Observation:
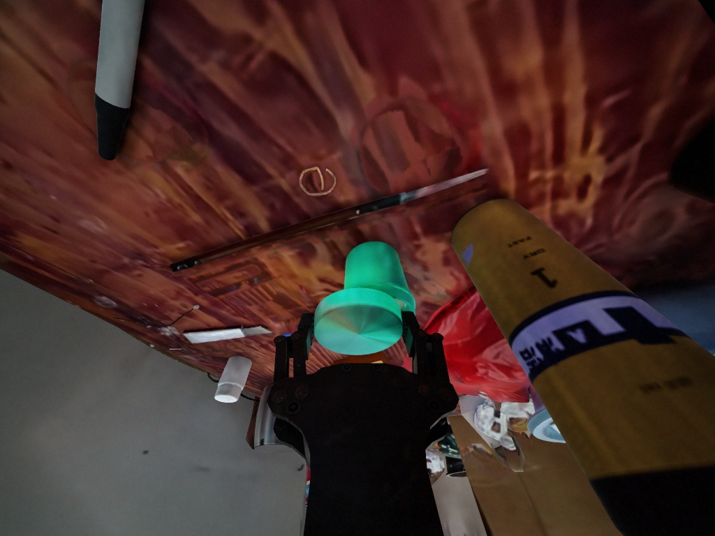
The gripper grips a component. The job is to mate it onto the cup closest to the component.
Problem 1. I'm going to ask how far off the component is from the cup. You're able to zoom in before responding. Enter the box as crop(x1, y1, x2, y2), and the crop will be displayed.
crop(260, 220, 460, 420)
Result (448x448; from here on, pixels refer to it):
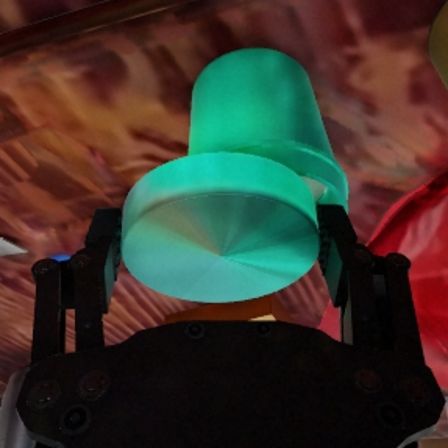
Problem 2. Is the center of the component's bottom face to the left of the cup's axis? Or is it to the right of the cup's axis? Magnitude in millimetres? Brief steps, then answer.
Leading end at [219, 216], cup at [266, 222]
Gap along the axis ≈ 3.5 mm
Pushed straight on, it lands at [219, 208]
Its miss has a component of 45.8 px to the left
Scale that way ≈ 2.79 px/mm
Offset = 45.8 / 2.79 = 16.4 mm
Answer: left, 16.4 mm
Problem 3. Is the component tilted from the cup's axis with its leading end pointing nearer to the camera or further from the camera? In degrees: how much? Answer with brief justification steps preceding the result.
If it were straight, the component would be seen about 54° from end-on
It's seen about 55° from end-on
Its rear end leans 55 - 54 = 1° further from the camera, so its leading end points nearer to the camera
Answer: nearer, 1°
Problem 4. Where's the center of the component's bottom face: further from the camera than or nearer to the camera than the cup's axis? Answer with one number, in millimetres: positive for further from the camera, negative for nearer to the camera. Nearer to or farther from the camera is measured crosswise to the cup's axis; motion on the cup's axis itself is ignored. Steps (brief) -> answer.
Leading end at [219, 216], cup at [266, 222]
Gap along the axis ≈ 3.5 mm
Pushed straight on, it lands at [219, 208]
Its miss has a component of 17.1 px nearer to the camera
Scale that way ≈ 1.67 px/mm
Offset = 17.1 / 1.67 = 10.2 mm
Answer: -10.2
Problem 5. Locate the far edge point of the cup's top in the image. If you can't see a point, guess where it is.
[267, 265]
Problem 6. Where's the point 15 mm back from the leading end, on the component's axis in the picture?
[221, 255]
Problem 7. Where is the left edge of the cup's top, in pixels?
[184, 227]
